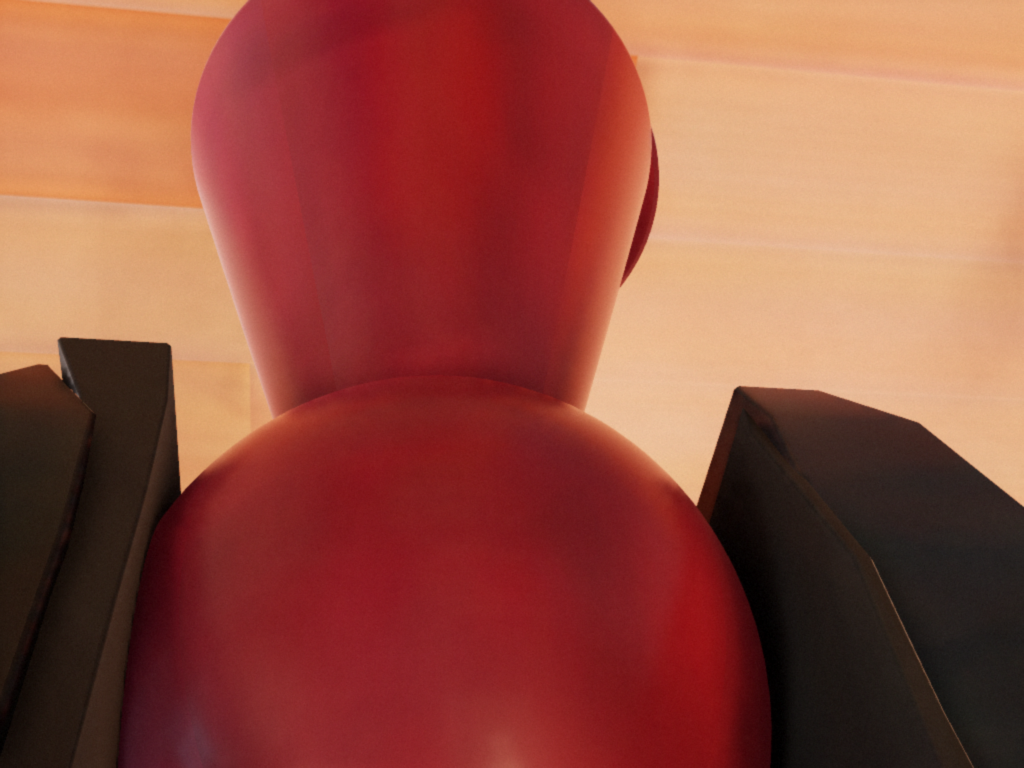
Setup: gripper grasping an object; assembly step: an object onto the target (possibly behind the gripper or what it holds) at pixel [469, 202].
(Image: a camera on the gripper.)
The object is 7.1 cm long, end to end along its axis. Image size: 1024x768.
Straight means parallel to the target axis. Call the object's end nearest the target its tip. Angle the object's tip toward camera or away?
away
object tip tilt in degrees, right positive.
2
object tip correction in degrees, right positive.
-2
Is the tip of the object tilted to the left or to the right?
The tip is tilted to the right.
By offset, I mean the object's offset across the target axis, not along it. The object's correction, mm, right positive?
4 mm
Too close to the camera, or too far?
Too close.
